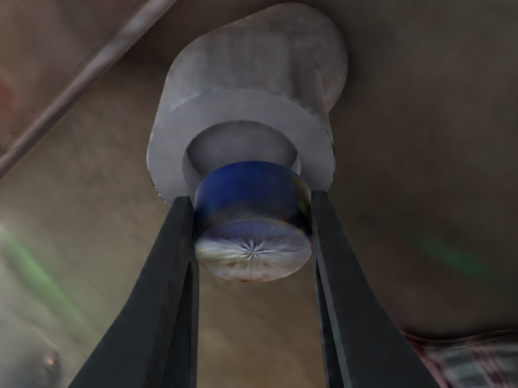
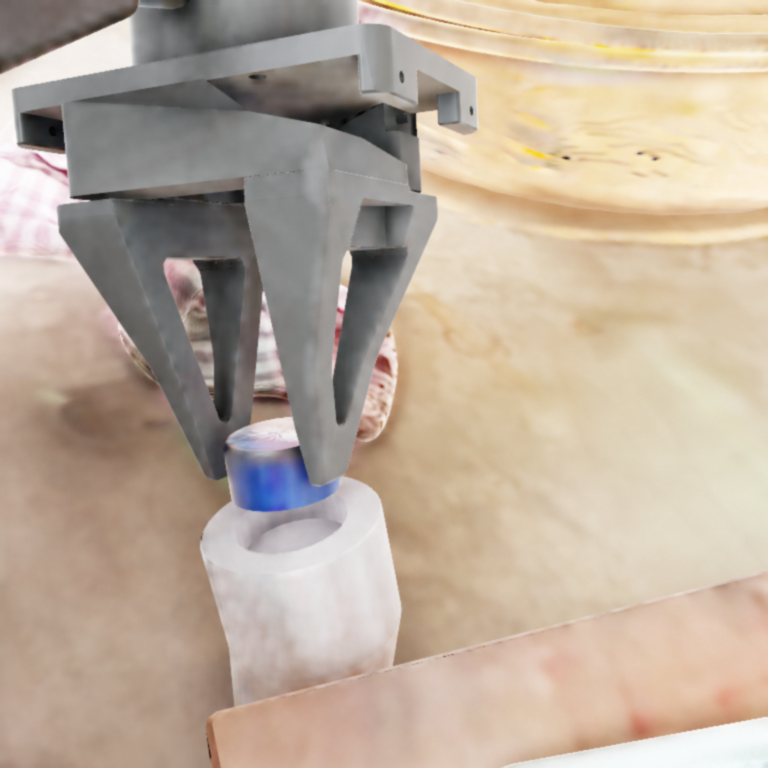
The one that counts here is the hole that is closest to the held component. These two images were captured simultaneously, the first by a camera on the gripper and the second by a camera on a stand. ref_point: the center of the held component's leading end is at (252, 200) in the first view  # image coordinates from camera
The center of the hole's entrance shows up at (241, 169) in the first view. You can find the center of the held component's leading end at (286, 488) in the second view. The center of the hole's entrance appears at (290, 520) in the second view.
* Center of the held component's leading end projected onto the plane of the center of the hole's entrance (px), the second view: (291, 508)
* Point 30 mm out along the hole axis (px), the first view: (238, 255)
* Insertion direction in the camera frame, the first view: [0.00, -0.66, 0.75]
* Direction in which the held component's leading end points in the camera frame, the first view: [-0.02, -0.76, 0.65]
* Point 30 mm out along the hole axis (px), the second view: (266, 420)
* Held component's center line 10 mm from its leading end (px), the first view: (253, 231)
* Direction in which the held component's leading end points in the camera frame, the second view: [0.12, 0.96, 0.26]
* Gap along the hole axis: 6 mm
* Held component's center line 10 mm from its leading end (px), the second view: (281, 454)
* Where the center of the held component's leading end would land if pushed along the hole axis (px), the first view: (253, 185)

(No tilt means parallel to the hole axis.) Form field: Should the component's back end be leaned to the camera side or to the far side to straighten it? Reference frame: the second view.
The back end should be leaned 7° to the camera side.

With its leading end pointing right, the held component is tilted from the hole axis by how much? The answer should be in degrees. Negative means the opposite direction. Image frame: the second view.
-4

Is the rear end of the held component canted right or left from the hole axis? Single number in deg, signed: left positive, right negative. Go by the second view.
-4

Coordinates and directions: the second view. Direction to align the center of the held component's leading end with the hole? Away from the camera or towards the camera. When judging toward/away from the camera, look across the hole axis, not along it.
Towards

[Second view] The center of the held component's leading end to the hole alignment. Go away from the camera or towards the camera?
Towards

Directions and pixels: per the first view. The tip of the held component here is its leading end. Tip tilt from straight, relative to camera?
8° toward the camera.

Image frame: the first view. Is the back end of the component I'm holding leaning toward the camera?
No.
